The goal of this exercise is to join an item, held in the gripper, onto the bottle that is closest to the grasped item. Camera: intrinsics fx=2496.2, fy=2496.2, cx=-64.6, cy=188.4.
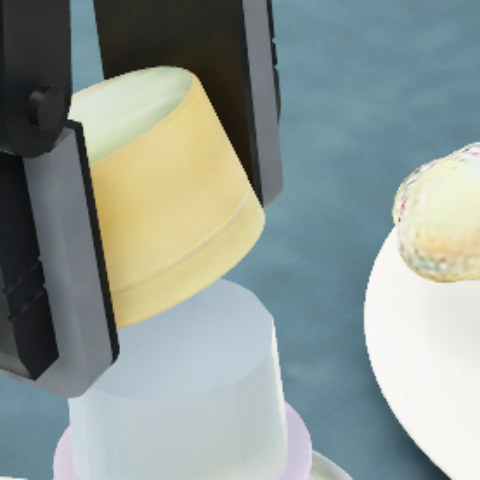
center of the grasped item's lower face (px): (149, 269)
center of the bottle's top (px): (168, 335)
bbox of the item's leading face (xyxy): [36, 202, 266, 339]
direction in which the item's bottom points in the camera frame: [0.45, 0.85, 0.27]
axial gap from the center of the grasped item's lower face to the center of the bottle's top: 9.4 mm
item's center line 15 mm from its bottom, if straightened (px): (136, 170)
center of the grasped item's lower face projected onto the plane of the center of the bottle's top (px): (157, 329)
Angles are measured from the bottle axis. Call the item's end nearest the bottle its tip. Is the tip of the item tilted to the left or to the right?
The tip is tilted to the right.
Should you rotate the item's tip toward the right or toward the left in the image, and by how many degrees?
Toward the left, 18°
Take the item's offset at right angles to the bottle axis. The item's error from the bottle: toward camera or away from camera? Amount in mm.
Away from camera, 1.7 mm.
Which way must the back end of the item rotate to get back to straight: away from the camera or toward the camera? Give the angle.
Toward the camera, 14°
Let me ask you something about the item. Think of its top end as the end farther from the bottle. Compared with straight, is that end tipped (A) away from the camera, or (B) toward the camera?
A
